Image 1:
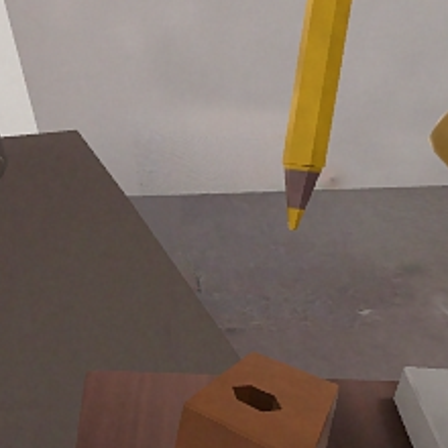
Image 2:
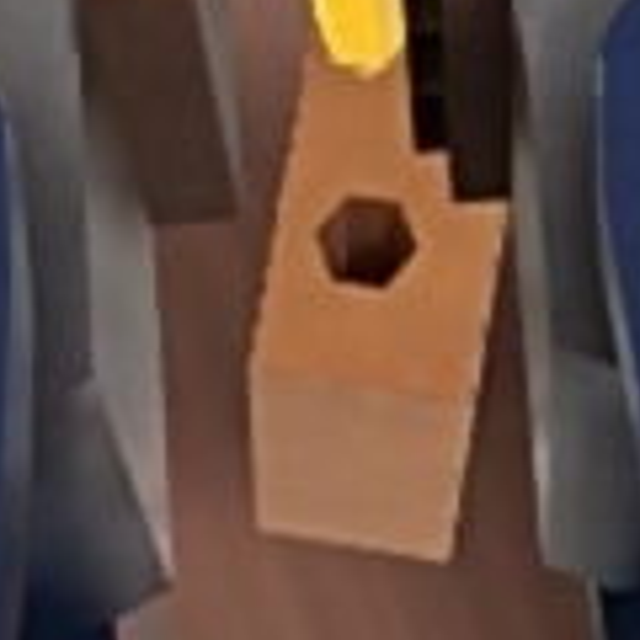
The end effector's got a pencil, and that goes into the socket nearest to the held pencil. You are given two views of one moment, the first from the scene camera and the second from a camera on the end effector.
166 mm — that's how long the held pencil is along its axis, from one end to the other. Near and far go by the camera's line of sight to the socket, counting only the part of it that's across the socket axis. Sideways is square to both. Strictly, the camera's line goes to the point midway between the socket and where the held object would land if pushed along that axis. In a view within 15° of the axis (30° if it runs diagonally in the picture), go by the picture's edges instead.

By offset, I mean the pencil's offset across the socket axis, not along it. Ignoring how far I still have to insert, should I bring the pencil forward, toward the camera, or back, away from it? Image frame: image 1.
I should bring it forward.
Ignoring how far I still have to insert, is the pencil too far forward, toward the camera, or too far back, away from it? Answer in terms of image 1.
It's too far back.
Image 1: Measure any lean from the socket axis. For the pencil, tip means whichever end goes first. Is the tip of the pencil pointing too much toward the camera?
No
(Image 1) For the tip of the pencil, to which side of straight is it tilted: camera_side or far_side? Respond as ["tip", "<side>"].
["tip", "far_side"]
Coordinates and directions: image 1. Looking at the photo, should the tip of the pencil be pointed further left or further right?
It should be pointed further left.
